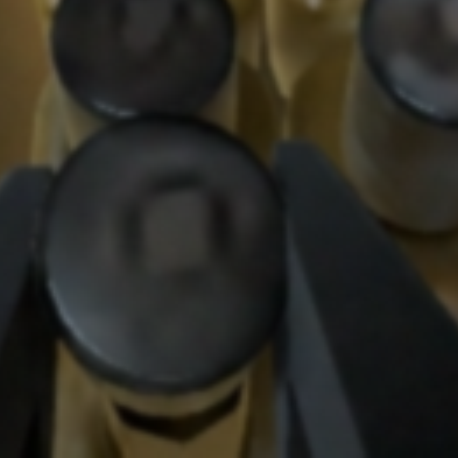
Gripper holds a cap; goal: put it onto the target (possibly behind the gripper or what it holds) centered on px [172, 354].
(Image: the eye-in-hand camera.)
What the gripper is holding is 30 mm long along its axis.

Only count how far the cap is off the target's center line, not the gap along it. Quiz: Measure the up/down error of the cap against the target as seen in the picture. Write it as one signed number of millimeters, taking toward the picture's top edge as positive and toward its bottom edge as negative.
+3 mm
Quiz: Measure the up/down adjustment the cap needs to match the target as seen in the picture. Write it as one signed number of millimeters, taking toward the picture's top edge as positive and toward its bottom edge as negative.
-3 mm
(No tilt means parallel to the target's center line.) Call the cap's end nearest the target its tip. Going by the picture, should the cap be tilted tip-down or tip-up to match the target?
tip-down
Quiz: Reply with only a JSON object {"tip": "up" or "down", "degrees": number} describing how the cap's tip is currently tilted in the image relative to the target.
{"tip": "up", "degrees": 8}
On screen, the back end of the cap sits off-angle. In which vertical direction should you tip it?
Up
